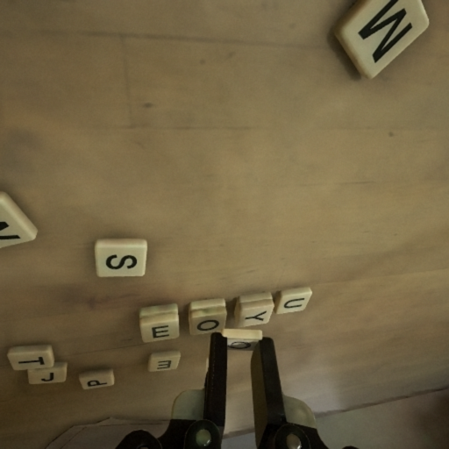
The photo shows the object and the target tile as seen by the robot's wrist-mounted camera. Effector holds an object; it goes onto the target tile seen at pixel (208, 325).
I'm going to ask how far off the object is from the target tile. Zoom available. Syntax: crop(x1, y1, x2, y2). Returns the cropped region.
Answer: crop(140, 240, 310, 410)
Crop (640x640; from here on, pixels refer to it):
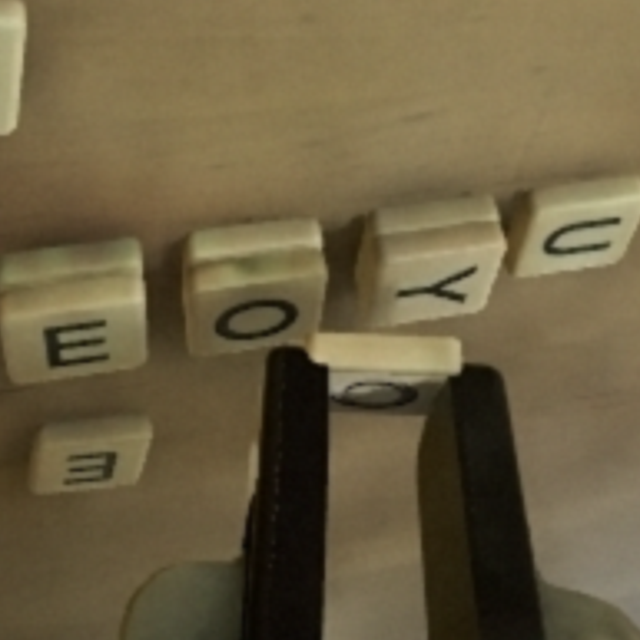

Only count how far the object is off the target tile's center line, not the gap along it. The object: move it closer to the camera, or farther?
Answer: Farther

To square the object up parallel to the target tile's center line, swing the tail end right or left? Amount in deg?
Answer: right, 13 deg

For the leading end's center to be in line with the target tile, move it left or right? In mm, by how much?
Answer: left, 14 mm

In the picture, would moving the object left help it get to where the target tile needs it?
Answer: Yes

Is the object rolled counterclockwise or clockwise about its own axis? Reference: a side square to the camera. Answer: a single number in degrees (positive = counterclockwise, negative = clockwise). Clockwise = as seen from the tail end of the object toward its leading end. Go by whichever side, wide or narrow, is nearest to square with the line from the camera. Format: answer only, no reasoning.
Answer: -6

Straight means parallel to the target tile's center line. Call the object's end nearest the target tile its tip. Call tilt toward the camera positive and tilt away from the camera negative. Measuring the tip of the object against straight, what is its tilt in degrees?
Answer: +7°

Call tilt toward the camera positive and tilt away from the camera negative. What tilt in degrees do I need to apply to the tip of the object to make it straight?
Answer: -7°

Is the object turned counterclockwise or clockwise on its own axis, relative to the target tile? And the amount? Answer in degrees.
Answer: counterclockwise, 2 deg

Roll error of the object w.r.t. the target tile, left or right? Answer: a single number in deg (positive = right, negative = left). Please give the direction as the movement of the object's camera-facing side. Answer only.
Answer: -2

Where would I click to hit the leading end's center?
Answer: [375, 359]

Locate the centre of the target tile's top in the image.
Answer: [257, 318]

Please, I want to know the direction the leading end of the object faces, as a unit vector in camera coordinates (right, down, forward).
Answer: [0.02, -0.79, 0.61]

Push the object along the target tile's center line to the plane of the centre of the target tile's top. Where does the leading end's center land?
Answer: [351, 264]
